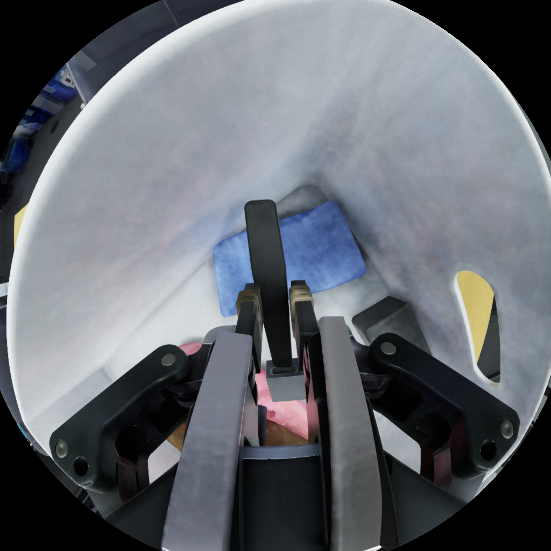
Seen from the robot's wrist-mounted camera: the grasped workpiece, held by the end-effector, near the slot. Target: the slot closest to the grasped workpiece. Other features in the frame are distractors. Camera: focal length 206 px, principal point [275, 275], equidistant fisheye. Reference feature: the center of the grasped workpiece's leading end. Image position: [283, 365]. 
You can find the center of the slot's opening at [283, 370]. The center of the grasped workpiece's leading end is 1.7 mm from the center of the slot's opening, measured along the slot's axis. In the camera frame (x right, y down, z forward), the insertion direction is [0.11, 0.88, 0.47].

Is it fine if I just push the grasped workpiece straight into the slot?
Not yet. Roll the grasped workpiece 7° counterclockwise, as seen from its rear end. Shift the grasped workpiece 2.5 mm closer to the camera. Then push it straight in.
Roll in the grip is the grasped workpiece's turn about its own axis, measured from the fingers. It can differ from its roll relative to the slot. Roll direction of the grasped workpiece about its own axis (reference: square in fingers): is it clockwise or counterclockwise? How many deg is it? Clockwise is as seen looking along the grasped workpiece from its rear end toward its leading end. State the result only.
7° clockwise
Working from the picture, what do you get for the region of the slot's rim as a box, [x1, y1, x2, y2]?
[272, 366, 295, 374]
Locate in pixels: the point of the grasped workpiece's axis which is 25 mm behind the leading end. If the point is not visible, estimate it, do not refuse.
[279, 341]
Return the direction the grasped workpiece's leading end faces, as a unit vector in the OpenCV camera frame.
[0.11, 0.87, 0.48]
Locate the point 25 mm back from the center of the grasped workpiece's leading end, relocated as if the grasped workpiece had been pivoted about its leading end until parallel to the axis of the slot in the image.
[279, 341]
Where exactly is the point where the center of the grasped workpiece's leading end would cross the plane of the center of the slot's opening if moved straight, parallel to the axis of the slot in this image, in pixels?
[283, 367]
